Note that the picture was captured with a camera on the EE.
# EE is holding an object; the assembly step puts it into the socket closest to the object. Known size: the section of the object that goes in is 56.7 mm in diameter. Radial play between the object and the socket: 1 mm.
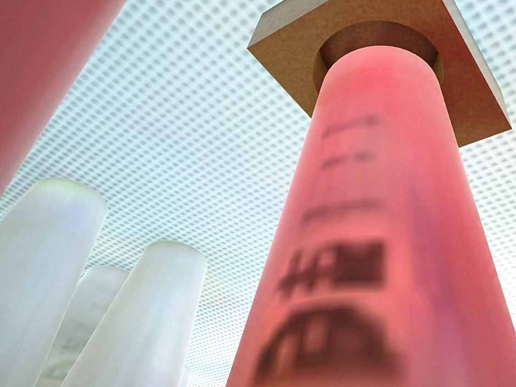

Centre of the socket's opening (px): [377, 78]
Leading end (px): [380, 93]
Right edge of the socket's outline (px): [443, 80]
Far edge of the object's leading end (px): [378, 134]
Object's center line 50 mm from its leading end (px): [379, 176]
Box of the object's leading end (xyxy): [323, 44, 438, 134]
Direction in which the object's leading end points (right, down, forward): [0.06, -0.67, 0.74]
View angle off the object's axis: 38°
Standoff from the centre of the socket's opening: 2.9 mm
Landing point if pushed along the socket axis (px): [380, 89]
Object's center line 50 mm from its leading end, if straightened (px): [377, 177]
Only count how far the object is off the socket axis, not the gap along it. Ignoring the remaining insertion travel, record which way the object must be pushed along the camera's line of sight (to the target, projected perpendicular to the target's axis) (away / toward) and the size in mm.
Toward, 6.1 mm
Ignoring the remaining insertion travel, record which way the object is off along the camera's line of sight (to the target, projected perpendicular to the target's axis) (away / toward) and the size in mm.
Away, 6.1 mm
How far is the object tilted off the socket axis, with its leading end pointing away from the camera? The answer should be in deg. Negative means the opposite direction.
+1
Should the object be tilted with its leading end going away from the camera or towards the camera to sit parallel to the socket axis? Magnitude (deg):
Towards, 1°
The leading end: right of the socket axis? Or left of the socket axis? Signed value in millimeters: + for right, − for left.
+1.5
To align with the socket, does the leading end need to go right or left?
Left
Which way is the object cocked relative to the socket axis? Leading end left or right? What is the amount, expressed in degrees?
Left, 1°
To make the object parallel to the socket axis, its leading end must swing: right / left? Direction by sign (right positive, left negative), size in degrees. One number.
+1
